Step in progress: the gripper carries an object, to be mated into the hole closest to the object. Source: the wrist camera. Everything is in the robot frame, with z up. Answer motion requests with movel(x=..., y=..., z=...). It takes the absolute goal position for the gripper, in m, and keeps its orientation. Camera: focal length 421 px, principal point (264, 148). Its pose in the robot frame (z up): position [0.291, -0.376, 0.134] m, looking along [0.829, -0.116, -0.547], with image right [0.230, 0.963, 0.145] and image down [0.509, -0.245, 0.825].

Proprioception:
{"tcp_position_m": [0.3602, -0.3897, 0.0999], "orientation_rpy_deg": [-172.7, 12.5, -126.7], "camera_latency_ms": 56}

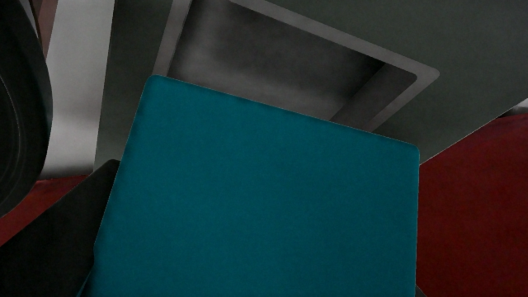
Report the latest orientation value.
[-172.7, 12.5, -126.7]
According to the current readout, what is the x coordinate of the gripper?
0.3602
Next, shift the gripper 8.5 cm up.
movel(x=0.3602, y=-0.3897, z=0.1849)
